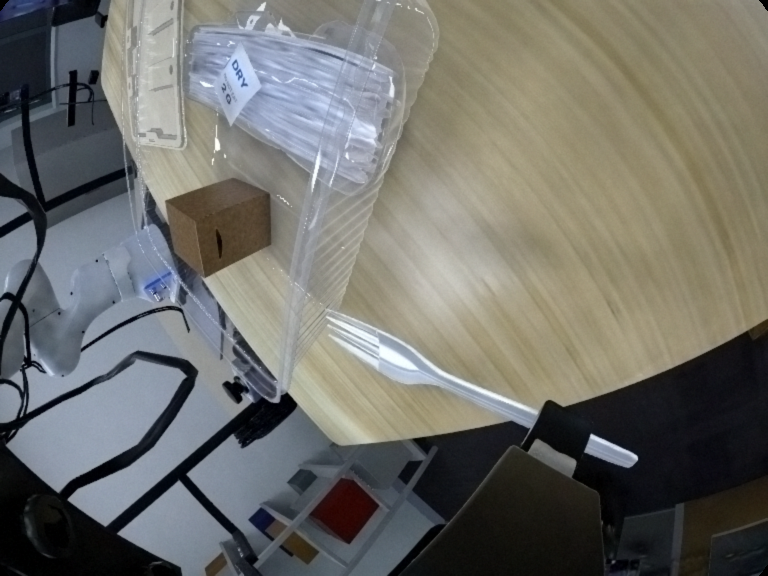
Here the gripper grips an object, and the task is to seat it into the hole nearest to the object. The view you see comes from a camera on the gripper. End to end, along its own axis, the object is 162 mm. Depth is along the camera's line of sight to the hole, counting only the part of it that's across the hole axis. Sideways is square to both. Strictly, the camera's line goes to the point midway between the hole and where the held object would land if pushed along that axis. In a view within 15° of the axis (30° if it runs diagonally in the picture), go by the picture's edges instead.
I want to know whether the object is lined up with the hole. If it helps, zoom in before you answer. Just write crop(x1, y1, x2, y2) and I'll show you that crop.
crop(150, 170, 520, 540)
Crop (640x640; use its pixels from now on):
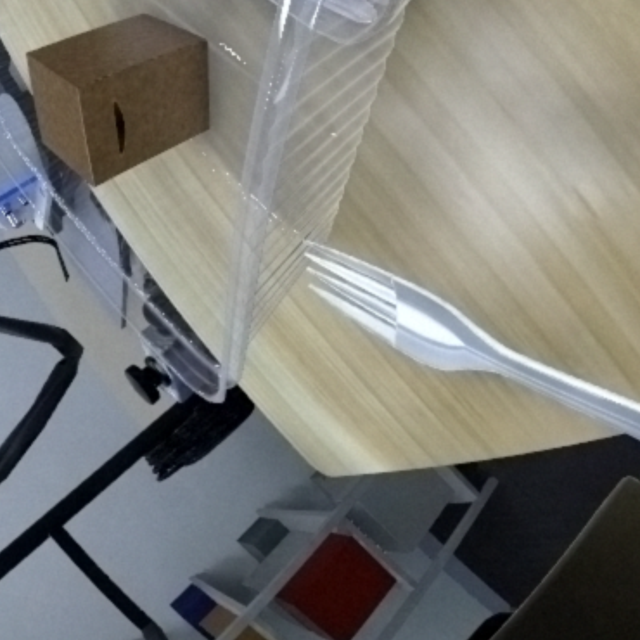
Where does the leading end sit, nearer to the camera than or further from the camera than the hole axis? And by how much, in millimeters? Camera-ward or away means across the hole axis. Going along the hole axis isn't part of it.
nearer, 16.1 mm
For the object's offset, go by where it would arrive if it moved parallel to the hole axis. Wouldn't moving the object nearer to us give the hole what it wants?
No
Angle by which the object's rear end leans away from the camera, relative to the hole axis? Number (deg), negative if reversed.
-11.3
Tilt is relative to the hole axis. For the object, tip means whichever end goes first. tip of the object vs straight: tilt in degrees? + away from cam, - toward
+11.3°
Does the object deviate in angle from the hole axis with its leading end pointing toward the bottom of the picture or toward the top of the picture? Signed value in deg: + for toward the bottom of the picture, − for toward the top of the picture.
3.2
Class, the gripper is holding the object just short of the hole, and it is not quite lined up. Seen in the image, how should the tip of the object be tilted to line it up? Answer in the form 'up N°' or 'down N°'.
up 3.2°
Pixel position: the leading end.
(305, 261)
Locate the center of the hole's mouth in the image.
(120, 127)
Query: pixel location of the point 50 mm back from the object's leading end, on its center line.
(439, 331)
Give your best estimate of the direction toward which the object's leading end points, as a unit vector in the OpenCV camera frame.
[-0.79, -0.31, 0.52]
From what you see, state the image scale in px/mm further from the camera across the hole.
1.6
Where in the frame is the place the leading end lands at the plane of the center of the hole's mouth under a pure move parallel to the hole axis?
(93, 119)
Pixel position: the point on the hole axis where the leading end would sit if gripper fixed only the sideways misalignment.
(330, 262)
